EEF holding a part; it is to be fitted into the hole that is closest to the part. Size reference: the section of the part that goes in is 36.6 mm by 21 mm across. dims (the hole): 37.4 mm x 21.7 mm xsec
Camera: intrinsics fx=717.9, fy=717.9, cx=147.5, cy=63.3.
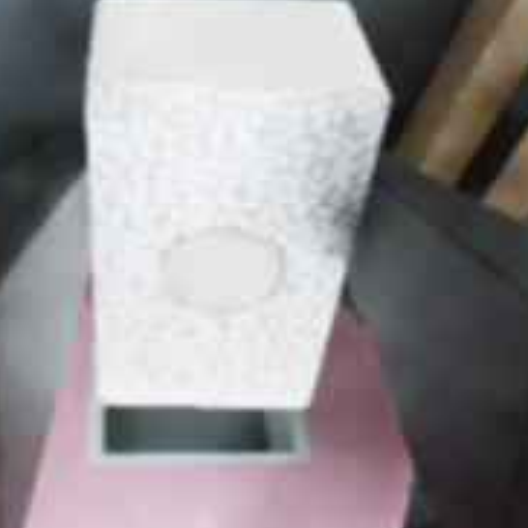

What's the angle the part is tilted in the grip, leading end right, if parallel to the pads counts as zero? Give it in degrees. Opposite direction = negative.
1
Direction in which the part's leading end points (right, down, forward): [-0.02, 0.81, 0.58]
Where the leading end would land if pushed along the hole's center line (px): (193, 409)
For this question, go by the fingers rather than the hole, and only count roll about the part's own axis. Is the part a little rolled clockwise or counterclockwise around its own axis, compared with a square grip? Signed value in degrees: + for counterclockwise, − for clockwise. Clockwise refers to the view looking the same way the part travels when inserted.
1
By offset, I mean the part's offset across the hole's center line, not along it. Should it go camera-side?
No.
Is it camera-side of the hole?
Yes.
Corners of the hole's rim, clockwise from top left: (103, 350), (276, 349), (295, 452), (100, 454)
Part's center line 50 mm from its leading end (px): (221, 151)
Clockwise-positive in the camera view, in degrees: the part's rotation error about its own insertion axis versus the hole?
2°
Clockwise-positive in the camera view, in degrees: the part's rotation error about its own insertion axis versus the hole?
2°
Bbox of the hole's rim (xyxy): [100, 349, 295, 454]
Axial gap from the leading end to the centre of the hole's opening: 20 mm
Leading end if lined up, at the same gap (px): (200, 341)
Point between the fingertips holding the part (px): (207, 171)
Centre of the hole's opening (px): (194, 398)
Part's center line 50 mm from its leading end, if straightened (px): (222, 152)
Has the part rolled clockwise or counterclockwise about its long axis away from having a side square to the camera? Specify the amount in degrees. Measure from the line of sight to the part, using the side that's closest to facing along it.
Counterclockwise, 8°
